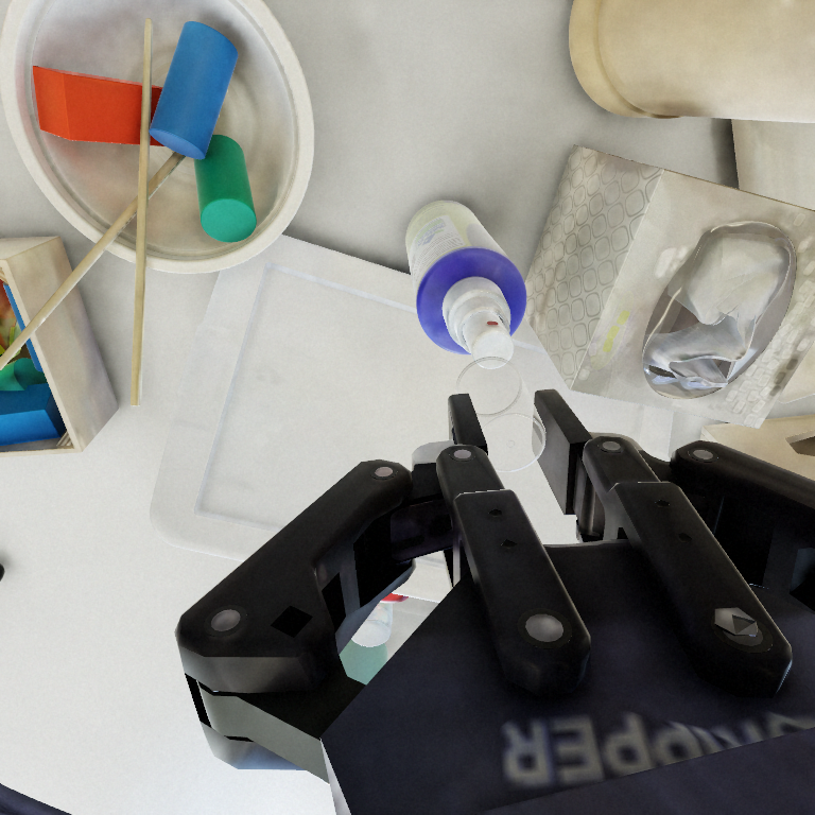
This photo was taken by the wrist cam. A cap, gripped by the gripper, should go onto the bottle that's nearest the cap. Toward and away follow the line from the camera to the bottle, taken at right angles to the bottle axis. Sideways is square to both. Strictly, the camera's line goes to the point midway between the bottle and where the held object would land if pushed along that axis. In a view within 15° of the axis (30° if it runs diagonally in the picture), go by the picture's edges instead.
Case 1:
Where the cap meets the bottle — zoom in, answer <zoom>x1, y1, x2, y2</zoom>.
<zoom>370, 290, 580, 500</zoom>
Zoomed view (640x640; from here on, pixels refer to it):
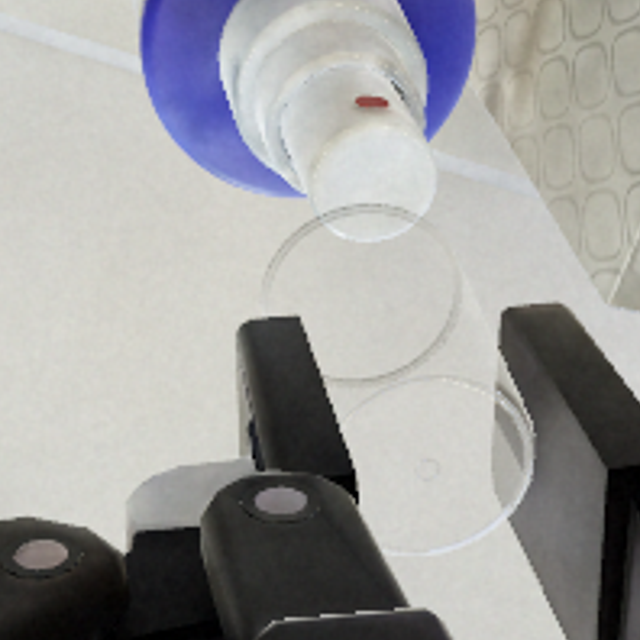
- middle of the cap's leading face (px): [361, 297]
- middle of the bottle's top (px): [374, 185]
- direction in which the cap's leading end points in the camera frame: [-0.04, -0.47, 0.88]
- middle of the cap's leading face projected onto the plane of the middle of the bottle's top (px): [334, 226]
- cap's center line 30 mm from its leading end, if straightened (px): [413, 435]
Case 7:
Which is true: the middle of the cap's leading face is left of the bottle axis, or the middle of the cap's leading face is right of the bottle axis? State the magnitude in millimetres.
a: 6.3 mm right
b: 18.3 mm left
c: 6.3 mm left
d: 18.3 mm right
c
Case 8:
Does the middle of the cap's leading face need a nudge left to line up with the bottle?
no
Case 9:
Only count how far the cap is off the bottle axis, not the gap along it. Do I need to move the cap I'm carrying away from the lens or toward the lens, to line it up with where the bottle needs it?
I need to move it toward the lens.
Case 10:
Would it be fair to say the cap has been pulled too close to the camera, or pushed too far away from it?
pushed
